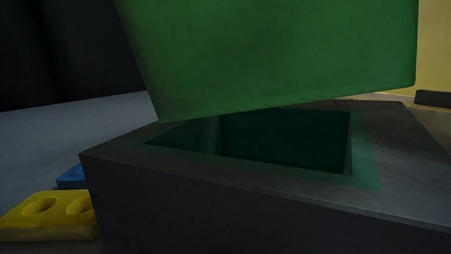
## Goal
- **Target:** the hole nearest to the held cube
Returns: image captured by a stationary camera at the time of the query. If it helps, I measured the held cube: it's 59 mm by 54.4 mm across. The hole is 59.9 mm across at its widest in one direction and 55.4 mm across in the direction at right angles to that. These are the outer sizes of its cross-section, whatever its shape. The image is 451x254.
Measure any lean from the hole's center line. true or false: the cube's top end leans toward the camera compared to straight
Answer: true
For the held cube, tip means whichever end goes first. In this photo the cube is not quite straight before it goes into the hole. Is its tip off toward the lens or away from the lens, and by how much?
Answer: Away from the lens, 5°
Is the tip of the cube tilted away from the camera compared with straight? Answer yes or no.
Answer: yes
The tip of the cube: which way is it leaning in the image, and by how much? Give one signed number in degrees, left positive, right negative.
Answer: -10°
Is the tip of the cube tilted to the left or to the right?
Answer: The tip is tilted to the right.
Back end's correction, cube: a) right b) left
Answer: a
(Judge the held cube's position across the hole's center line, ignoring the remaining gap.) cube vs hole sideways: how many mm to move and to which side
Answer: 5.6 mm, left
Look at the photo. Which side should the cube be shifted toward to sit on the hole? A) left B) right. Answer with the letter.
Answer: A
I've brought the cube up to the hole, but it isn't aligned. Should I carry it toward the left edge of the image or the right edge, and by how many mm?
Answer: The left edge, 5.6 mm
